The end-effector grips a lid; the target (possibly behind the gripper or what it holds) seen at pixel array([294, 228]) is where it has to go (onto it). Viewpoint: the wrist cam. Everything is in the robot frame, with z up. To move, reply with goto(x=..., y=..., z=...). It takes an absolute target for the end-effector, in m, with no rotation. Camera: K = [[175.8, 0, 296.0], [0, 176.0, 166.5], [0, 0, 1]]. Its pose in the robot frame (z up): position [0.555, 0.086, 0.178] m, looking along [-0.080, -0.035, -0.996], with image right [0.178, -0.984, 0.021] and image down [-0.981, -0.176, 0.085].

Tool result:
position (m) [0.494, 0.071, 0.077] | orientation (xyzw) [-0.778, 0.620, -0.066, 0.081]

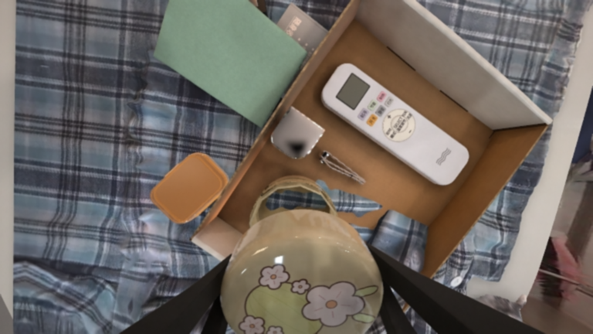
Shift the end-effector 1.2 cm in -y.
goto(x=0.494, y=0.059, z=0.077)
